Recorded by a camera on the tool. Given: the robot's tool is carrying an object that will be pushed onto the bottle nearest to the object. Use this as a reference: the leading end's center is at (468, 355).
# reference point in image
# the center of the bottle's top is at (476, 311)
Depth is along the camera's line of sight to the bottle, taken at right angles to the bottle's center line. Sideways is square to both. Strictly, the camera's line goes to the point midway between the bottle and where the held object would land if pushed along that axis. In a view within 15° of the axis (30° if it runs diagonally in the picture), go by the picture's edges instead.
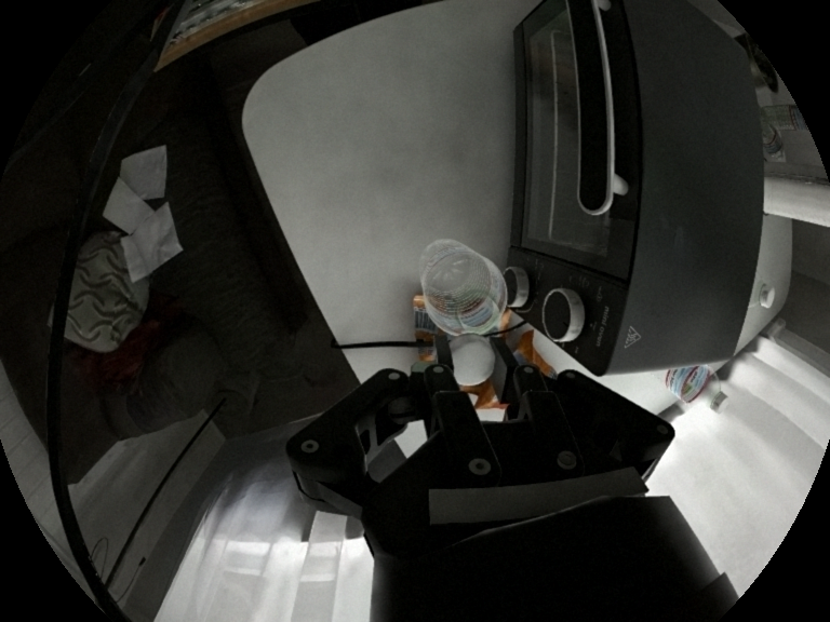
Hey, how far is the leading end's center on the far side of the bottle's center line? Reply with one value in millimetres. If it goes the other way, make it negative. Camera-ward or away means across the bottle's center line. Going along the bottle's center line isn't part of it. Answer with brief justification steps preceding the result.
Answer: Leading end at (468, 355), bottle at (476, 311)
Gap along the axis ≈ 28.6 mm
Pushed straight on, it lands at (460, 334)
Its miss has a component of 13.3 px to the far side
Scale that way ≈ 1.45 px/mm
Offset = 13.3 / 1.45 = 9.2 mm
Answer: 9.2
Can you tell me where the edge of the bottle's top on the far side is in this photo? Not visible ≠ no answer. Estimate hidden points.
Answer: (485, 329)
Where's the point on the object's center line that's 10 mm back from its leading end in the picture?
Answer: (471, 364)
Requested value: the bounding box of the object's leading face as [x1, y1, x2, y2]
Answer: [443, 332, 491, 376]
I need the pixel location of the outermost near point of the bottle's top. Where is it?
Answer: (467, 292)
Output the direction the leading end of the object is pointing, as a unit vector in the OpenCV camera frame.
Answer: [0.00, -0.34, 0.94]
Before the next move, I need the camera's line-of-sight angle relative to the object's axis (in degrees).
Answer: 30
